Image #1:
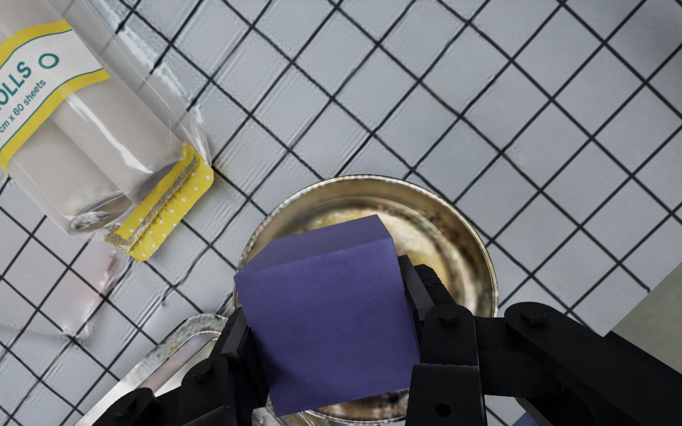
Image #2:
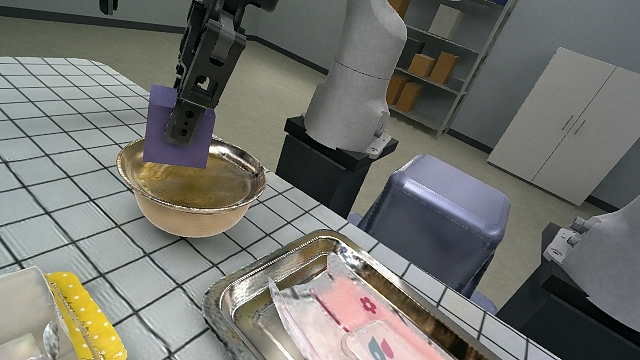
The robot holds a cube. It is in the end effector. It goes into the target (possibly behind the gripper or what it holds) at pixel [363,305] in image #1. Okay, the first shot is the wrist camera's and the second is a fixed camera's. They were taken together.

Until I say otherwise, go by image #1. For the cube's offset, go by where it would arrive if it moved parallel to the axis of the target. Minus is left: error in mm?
-14.8 mm
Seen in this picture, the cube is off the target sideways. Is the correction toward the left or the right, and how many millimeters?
Toward the right, 14.8 mm
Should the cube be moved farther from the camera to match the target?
Yes
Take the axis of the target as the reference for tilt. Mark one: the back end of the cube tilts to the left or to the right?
right
